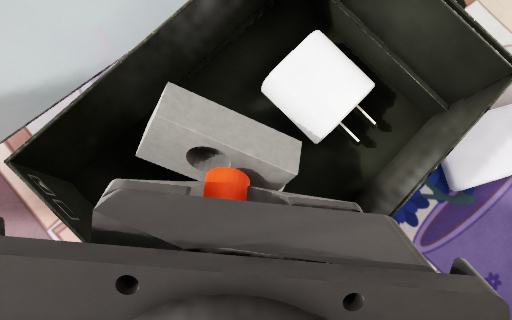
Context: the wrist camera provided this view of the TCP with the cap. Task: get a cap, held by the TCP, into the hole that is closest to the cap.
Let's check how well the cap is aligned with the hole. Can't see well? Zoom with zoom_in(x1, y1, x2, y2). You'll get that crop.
zoom_in(150, 80, 300, 230)
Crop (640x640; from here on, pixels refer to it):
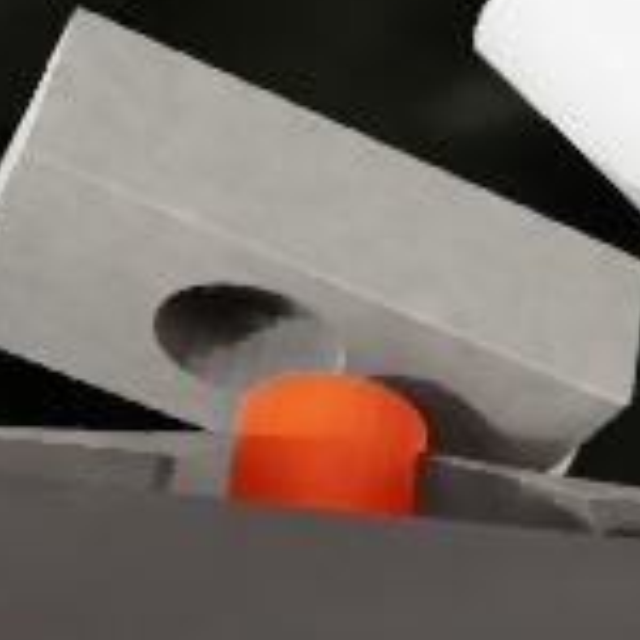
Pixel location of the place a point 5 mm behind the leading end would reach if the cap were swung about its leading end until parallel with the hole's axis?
(321, 469)
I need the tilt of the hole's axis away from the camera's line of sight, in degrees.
57
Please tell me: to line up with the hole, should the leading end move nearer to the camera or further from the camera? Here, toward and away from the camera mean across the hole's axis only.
Nearer
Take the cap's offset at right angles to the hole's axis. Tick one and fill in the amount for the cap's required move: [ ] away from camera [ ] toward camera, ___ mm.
Toward camera, 2.0 mm
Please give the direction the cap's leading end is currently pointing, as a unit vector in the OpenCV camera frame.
[0.10, -0.81, 0.57]
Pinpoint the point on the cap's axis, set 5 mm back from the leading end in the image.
(324, 469)
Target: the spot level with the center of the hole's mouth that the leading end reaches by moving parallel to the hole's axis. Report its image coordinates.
(342, 378)
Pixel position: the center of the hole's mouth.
(249, 343)
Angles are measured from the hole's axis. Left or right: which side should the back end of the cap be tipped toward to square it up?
Left
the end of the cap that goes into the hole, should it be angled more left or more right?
right
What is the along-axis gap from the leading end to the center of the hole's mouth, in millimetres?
5.7
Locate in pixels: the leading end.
(331, 426)
